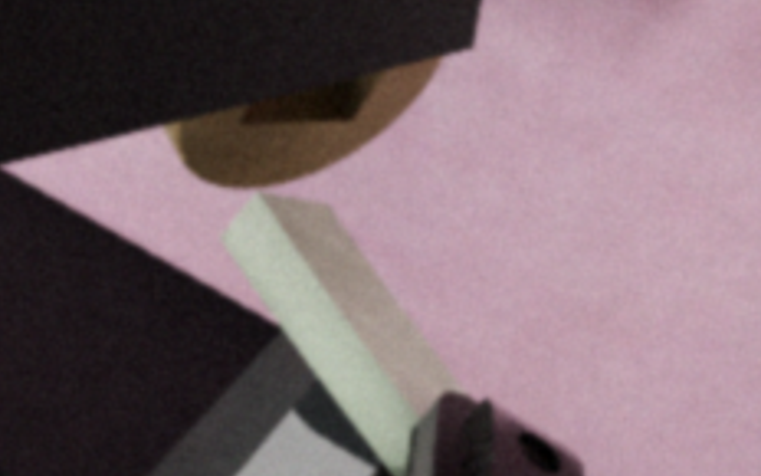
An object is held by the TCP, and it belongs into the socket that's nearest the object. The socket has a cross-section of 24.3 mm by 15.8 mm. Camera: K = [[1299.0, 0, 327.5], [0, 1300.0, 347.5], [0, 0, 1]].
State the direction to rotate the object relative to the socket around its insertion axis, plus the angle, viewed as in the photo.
counterclockwise, 18°

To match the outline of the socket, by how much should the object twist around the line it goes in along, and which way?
Anticlockwise, 18°.

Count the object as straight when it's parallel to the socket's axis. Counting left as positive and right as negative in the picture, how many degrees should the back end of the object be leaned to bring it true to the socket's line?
7°

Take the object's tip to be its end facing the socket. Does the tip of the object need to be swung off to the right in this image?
Yes.

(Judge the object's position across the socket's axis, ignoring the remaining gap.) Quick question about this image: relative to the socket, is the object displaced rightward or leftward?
It's displaced leftward.
